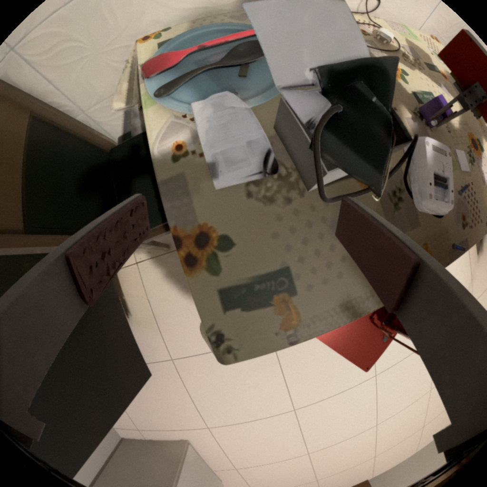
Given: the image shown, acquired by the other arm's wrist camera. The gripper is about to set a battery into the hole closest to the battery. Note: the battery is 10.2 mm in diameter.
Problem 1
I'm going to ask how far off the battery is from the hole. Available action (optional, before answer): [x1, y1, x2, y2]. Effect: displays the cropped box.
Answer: [380, 60, 480, 160]
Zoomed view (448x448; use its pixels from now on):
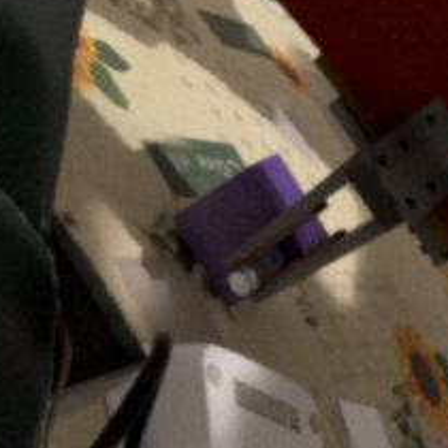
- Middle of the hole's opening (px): [280, 248]
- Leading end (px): [274, 256]
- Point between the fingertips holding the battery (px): [248, 276]
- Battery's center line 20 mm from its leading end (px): [259, 268]
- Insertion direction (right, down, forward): [0.84, -0.55, 0.01]
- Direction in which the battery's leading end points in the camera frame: [0.82, -0.57, -0.02]
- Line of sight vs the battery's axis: 29°
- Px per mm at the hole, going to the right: 2.4
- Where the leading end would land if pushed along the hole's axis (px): [276, 255]
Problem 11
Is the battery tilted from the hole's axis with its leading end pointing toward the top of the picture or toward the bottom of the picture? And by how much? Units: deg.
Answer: 2° up
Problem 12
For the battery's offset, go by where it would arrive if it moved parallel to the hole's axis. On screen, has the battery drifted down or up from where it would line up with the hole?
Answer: Down
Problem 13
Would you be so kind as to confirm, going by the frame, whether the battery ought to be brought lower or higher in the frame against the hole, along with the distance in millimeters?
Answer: Higher, 4.4 mm
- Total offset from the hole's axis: 0.46 cm
